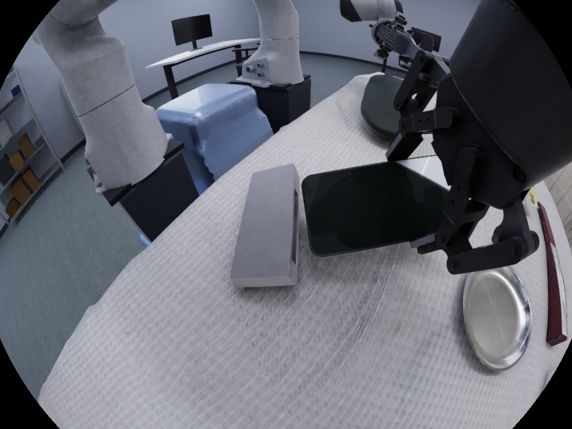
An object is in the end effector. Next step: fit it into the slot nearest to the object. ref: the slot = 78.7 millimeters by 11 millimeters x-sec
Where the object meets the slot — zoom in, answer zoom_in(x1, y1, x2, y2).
zoom_in(270, 120, 510, 360)
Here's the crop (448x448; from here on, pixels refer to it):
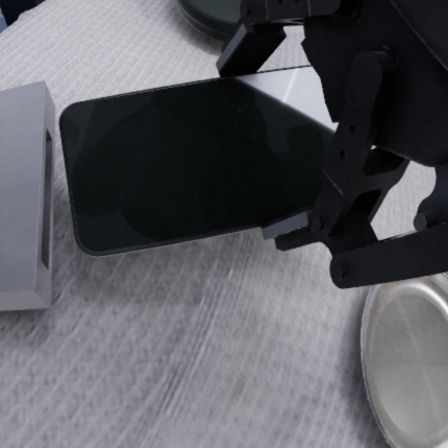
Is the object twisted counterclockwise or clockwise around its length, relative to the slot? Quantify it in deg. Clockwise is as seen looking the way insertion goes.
22° counterclockwise
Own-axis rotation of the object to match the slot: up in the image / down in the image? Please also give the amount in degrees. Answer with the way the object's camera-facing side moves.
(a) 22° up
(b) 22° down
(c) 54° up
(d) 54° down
a
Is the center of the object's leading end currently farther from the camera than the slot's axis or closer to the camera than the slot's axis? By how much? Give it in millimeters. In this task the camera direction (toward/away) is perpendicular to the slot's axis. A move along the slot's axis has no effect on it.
3 mm closer
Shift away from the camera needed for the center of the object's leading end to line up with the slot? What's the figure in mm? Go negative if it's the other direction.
3
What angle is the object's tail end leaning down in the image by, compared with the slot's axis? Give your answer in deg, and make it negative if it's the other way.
0
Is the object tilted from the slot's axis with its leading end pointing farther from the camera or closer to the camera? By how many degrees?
6° closer
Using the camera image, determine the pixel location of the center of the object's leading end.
(67, 179)
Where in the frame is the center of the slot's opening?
(47, 191)
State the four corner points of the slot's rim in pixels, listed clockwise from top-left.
(46, 126), (52, 139), (48, 271), (40, 260)
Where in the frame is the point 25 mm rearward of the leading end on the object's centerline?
(119, 170)
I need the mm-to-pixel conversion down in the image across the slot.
2.1
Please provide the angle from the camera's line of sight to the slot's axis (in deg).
75
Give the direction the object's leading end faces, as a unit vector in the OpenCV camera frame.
[-0.97, 0.17, 0.18]
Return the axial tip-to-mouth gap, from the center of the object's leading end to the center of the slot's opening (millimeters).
11
